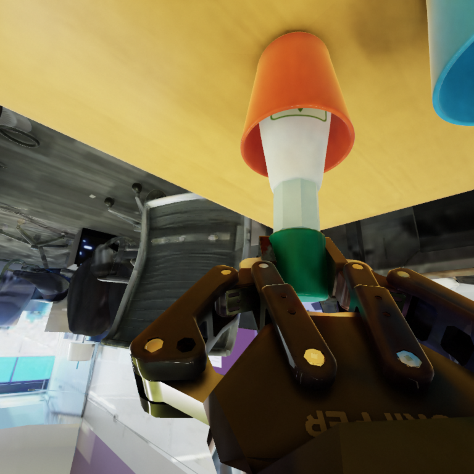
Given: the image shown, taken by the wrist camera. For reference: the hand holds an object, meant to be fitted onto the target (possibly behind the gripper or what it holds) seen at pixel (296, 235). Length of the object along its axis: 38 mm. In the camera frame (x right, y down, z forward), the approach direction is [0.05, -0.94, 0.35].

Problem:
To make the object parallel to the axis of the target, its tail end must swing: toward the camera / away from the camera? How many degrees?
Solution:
toward, 1°

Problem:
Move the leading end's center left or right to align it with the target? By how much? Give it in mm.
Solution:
right, 0.4 mm

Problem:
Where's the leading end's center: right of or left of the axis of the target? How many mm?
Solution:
left, 0.4 mm

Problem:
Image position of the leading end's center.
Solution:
[296, 237]

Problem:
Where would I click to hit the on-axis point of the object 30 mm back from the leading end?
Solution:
[297, 285]

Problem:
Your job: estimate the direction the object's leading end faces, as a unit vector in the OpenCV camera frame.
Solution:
[0.05, -0.94, 0.34]

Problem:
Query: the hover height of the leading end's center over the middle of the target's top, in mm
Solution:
0.8 mm

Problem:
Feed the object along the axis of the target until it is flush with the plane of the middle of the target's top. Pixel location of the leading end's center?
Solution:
[296, 235]

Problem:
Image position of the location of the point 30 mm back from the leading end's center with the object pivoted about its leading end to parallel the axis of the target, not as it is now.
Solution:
[297, 284]
